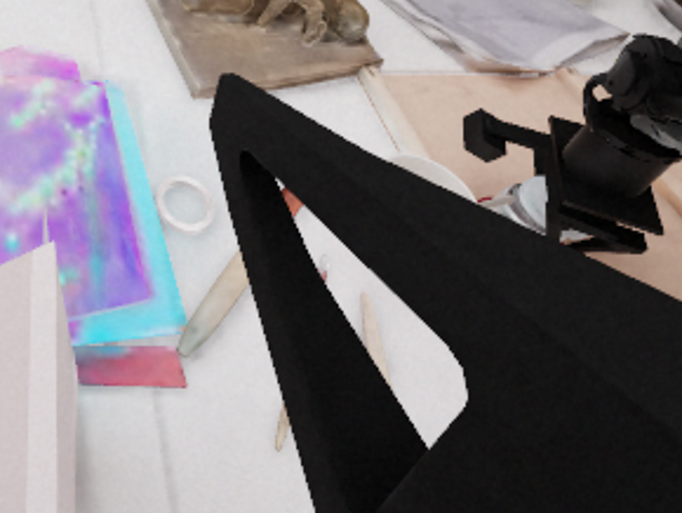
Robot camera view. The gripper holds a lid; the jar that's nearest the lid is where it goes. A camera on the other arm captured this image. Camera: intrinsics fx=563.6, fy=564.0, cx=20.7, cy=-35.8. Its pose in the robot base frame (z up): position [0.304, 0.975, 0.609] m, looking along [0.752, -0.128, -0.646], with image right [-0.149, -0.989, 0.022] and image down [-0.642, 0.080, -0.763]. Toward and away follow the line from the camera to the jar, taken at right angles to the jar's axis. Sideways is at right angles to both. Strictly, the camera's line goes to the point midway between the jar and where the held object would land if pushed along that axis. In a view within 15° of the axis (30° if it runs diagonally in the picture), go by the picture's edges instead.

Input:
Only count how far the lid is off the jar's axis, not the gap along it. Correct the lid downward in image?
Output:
No
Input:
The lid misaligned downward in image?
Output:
Yes
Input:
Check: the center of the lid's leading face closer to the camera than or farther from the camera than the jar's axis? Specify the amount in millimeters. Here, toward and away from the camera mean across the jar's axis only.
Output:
Can't tell exactly from this view: somewhere between 2.0 mm closer and 13.0 mm farther. A closer look or another angle would help.
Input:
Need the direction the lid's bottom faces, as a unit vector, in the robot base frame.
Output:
[0.02, -0.01, -1.00]
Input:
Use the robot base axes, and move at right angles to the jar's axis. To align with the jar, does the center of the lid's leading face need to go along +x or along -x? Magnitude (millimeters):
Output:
+x, 5.3 mm
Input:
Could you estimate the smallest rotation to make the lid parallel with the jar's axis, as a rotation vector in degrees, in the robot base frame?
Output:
[1, 1, 0]
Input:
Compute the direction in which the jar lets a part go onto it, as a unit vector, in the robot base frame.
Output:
[0.00, 0.00, -1.00]
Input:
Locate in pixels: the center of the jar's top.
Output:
(541, 206)
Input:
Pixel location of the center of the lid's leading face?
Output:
(554, 208)
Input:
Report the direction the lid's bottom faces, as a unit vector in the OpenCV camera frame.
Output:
[-0.01, 0.75, 0.66]
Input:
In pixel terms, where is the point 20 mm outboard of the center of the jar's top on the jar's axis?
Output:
(553, 197)
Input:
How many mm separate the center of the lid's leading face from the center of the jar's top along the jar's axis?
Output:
Unclear from this far: about 0 to 15 mm. A closer look would settle it.
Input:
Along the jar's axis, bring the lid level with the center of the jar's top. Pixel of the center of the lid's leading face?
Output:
(551, 210)
